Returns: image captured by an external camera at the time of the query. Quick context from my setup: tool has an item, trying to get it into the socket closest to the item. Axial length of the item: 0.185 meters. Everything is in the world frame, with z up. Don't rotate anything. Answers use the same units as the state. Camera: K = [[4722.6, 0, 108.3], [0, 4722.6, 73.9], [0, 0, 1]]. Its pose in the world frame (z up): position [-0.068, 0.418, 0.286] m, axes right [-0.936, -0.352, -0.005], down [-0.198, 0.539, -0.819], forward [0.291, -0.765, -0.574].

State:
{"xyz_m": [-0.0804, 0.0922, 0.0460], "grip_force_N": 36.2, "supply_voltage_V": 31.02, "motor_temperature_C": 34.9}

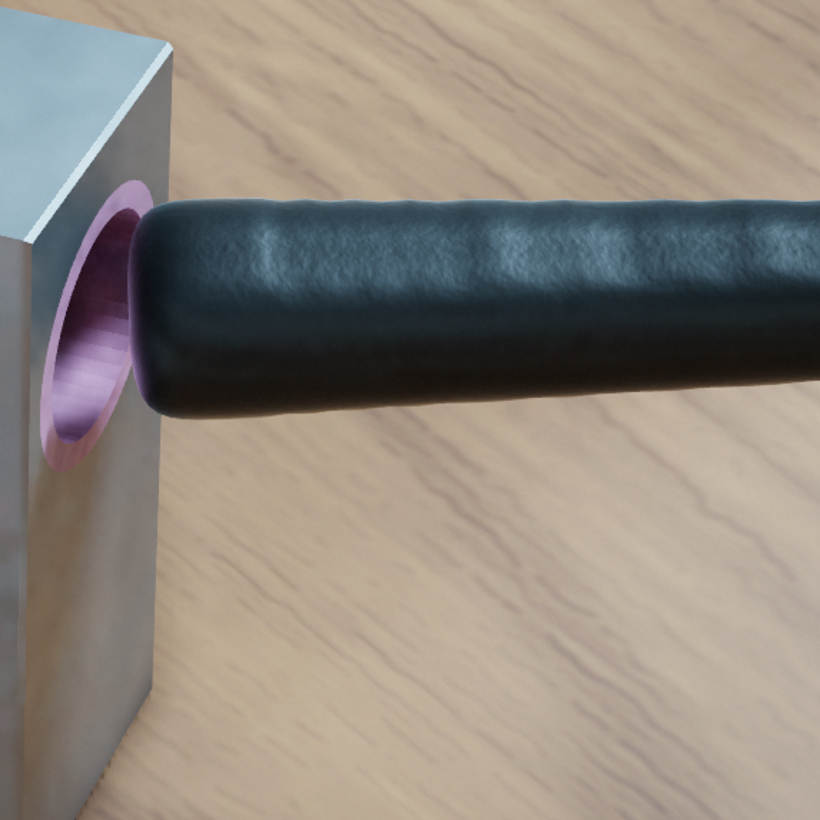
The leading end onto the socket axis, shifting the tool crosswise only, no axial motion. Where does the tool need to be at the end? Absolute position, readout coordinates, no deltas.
[-0.0804, 0.0899, 0.0419]
